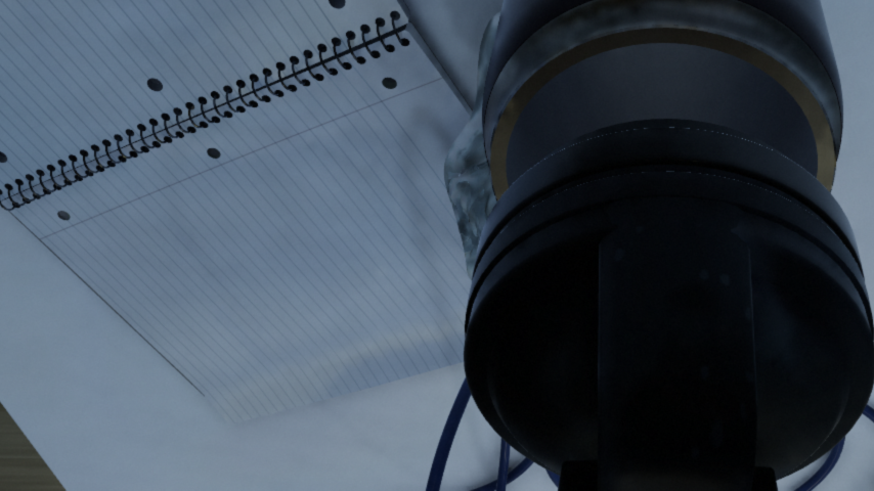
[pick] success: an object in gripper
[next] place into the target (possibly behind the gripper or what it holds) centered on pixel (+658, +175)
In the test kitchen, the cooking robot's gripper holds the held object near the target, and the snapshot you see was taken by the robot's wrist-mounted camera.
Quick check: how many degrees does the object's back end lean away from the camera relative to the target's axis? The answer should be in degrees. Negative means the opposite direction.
0

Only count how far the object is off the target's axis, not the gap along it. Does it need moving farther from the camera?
No.

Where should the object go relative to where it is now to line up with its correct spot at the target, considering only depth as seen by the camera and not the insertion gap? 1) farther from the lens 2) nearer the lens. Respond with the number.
2
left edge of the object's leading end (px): (501, 252)
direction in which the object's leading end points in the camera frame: [0.11, -0.64, 0.76]
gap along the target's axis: 0.0225 m
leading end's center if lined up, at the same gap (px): (659, 242)
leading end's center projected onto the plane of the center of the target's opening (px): (661, 185)
